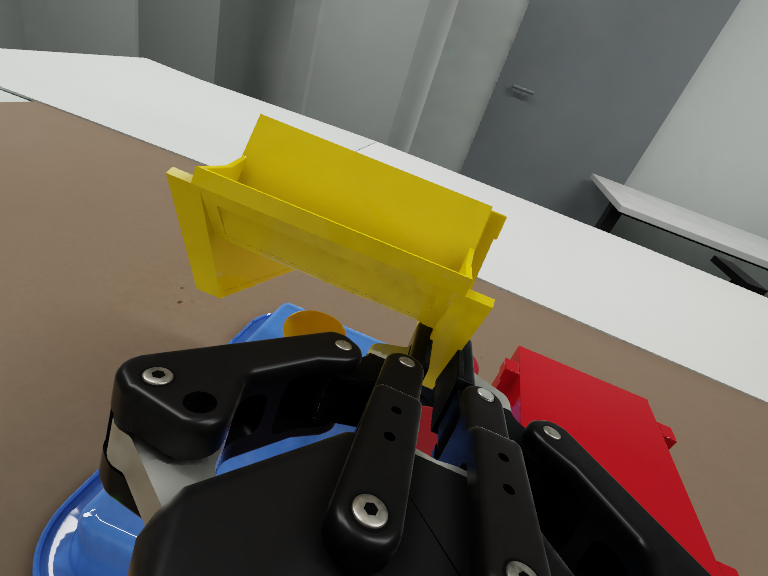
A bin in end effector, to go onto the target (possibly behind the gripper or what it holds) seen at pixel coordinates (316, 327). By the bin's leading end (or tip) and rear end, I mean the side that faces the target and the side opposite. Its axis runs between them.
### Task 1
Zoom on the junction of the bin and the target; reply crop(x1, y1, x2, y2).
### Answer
crop(110, 160, 480, 530)
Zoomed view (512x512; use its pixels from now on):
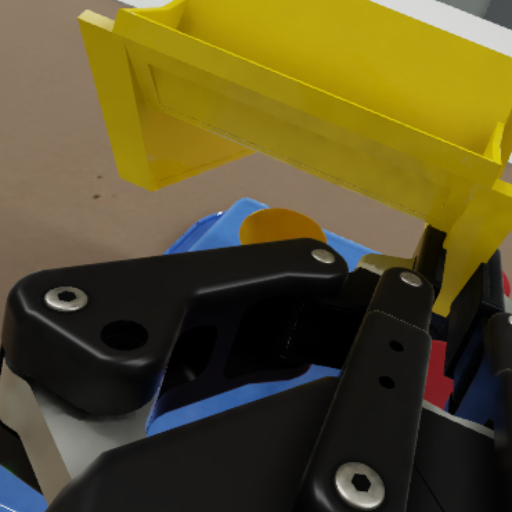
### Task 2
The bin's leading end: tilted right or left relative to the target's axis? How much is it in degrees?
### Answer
4° left
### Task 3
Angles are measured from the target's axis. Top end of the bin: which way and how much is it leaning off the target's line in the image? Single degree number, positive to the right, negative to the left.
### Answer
4°
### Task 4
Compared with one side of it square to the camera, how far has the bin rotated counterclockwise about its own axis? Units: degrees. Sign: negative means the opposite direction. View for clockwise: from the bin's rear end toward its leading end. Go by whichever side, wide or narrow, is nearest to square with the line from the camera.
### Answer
-7
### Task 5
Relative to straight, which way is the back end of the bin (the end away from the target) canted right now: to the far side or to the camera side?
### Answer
Far side
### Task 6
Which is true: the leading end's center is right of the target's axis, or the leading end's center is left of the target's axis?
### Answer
Right
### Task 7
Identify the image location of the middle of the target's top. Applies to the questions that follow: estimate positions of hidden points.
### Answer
(285, 231)
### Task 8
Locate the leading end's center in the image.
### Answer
(328, 198)
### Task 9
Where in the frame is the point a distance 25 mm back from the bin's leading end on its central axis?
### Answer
(349, 145)
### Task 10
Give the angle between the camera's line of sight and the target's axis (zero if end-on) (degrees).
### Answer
52
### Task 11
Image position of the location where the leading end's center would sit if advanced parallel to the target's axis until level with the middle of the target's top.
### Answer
(315, 240)
